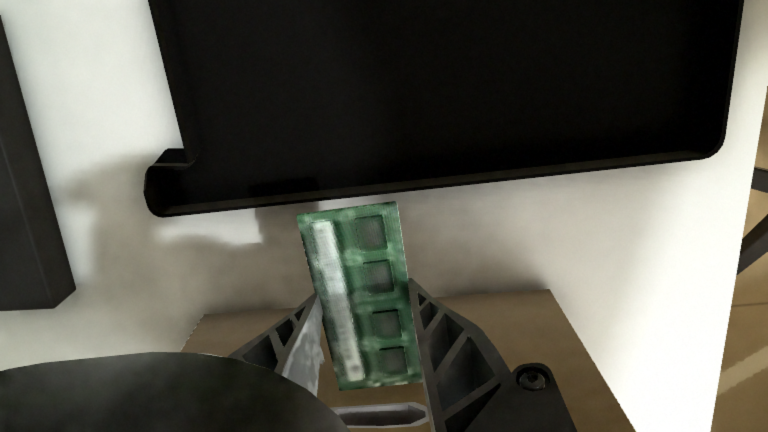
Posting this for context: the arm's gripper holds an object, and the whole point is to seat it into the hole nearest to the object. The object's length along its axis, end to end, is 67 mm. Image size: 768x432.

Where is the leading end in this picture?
(381, 385)

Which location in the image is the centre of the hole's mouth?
(375, 416)

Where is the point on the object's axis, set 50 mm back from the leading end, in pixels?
(356, 259)

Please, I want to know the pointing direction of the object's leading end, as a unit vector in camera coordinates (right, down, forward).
[0.14, 0.89, 0.44]

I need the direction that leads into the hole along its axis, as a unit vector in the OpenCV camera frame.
[0.09, 0.93, 0.35]

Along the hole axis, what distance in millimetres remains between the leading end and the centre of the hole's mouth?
10.7 mm

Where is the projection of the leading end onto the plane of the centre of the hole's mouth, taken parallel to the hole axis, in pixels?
(383, 411)

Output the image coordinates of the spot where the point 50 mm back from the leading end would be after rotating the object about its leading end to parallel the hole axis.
(365, 250)

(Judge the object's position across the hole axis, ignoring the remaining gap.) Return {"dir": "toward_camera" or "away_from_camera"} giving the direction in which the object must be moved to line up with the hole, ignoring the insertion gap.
{"dir": "toward_camera"}

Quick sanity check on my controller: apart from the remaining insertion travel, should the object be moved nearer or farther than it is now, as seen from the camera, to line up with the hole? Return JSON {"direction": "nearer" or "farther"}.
{"direction": "nearer"}

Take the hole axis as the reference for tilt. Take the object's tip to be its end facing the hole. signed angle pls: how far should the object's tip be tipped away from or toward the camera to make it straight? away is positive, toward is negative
-5.3°

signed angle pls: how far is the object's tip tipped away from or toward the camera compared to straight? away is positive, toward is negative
+5.3°

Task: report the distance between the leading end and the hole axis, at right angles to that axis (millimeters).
3.6 mm
